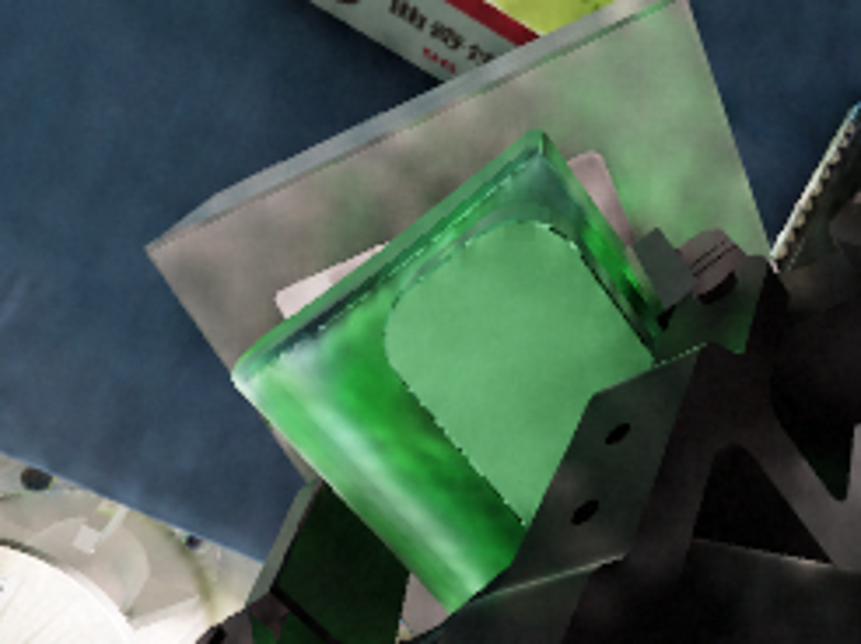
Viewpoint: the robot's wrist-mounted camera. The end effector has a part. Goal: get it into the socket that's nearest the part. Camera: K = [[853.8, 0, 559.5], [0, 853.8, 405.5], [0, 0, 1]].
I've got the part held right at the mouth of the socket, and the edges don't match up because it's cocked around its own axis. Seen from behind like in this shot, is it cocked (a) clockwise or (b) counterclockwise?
b
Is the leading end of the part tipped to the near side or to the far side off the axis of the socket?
Far side
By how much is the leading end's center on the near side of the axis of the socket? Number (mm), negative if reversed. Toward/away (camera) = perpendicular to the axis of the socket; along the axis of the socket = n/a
5.5
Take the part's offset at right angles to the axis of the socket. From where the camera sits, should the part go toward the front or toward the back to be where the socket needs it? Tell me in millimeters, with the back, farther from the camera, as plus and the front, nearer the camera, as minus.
+5.5 mm
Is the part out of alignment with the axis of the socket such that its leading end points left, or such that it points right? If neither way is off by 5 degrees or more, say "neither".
neither
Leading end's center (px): (512, 390)
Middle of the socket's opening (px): (514, 386)
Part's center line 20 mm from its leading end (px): (507, 433)
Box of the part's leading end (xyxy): [255, 123, 758, 606]
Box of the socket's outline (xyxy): [271, 146, 729, 573]
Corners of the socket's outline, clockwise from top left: (271, 295), (597, 146), (729, 467), (449, 573)
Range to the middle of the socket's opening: 16.7 cm
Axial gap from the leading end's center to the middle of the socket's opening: 12.5 mm
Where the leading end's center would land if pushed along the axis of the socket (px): (514, 361)
